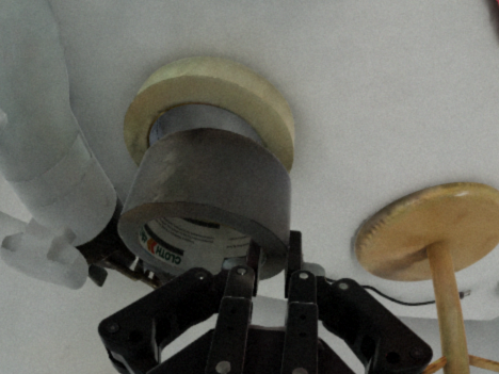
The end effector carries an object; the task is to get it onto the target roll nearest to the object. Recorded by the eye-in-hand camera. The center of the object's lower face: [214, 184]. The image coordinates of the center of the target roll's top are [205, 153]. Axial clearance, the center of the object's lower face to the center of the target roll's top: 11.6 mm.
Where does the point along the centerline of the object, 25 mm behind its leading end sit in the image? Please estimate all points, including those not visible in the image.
[208, 215]

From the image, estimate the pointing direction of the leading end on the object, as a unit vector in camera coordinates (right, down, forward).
[0.12, -0.72, 0.68]

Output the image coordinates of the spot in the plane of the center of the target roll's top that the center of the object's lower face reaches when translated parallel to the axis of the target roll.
[218, 171]

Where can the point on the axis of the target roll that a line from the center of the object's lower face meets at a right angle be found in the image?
[201, 165]

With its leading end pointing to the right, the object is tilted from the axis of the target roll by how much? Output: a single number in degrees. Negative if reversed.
-2

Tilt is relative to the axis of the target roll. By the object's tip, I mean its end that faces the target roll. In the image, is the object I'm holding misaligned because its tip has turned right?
No

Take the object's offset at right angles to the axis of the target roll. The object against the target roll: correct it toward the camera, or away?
toward the camera

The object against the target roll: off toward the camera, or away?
away

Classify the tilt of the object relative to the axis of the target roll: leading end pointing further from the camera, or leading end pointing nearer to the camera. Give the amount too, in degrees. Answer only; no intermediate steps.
3 degrees nearer

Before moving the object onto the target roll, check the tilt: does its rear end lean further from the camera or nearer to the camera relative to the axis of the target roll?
Further
